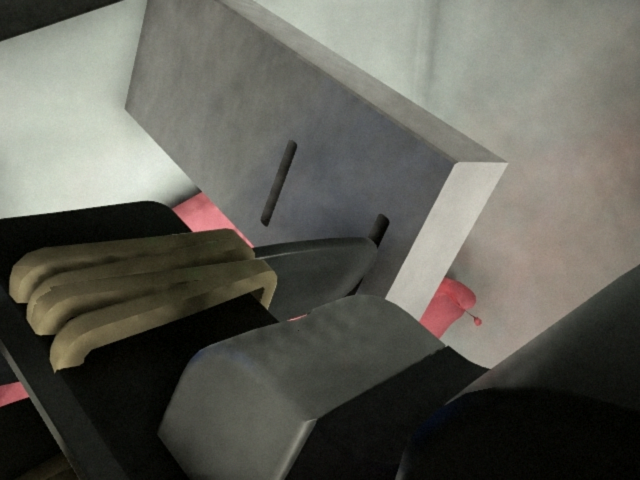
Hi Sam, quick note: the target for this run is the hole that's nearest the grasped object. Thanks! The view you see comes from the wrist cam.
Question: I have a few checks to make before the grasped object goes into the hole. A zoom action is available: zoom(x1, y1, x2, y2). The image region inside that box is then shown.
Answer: zoom(250, 140, 470, 360)
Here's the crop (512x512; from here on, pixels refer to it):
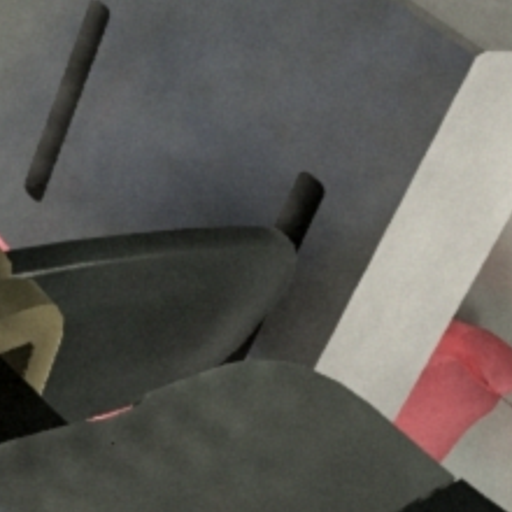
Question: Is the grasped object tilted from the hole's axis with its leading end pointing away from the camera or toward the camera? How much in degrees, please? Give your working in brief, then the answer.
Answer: If it were straight, the grasped object would be seen about 42° from end-on
It's seen about 42° from end-on
Its rear end leans 42 - 42 = 0°
Answer: 0°
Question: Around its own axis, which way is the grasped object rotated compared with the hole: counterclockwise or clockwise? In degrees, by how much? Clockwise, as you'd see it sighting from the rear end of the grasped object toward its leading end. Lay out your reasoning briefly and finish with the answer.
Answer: Across its leading end, its midline runs from [253, 294] to [269, 315]
Matched to the hole, that would run from [252, 296] to [270, 313]
So it's rolled about 12° clockwise
Answer: clockwise, 12°
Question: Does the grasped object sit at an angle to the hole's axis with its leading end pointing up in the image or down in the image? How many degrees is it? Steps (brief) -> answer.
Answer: Leading end at [261, 305]
10 mm back along its center line: [171, 322]
If it were straight, that would be at [169, 321]
The difference has a component of 1.1 px down in the image
At about 13.83 px/mm, that's 1.1 / 13.83 = 0.1 mm
Its rear end leans asin(0.1 / 10) = 1° that way, so its leading end points up in the image
Answer: up, 1°
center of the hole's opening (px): [263, 285]
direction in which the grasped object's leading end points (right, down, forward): [0.70, -0.09, 0.70]
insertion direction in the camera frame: [0.72, -0.09, 0.69]
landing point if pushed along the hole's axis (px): [273, 302]
